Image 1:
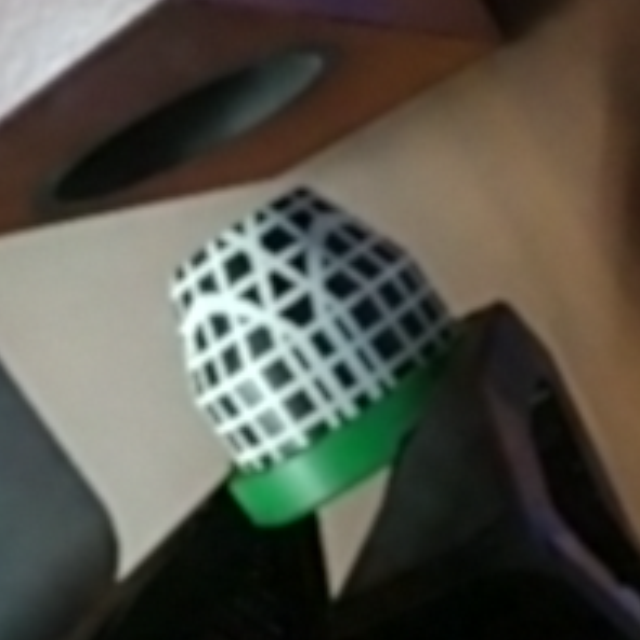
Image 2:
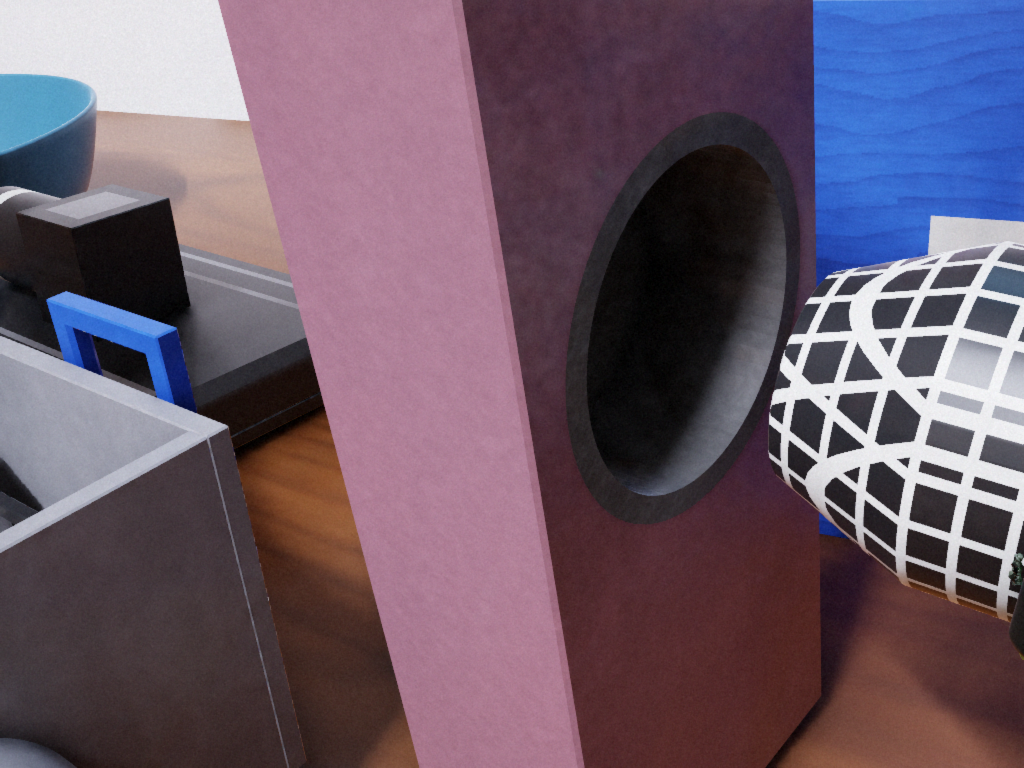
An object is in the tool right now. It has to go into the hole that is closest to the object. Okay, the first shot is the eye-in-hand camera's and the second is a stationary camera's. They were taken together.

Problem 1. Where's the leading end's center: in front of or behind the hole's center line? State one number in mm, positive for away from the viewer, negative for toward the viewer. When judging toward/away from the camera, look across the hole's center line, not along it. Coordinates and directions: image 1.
2.4
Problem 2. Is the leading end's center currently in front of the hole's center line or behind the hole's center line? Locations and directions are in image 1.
behind
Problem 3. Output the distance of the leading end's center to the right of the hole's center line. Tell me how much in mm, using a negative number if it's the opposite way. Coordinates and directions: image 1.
-0.5
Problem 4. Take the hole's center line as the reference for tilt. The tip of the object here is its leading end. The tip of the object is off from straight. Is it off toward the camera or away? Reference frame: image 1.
toward
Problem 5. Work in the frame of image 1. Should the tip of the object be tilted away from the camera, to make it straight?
Yes
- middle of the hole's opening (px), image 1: (187, 131)
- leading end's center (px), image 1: (237, 232)
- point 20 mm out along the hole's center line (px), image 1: (249, 249)
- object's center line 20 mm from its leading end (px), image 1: (314, 342)
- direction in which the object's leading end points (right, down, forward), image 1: [-0.57, -0.82, -0.02]
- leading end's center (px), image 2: (811, 375)
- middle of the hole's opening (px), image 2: (696, 325)
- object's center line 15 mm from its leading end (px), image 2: (941, 411)
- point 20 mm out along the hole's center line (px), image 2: (845, 361)
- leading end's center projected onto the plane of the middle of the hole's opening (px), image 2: (690, 344)
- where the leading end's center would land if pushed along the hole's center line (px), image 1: (186, 135)
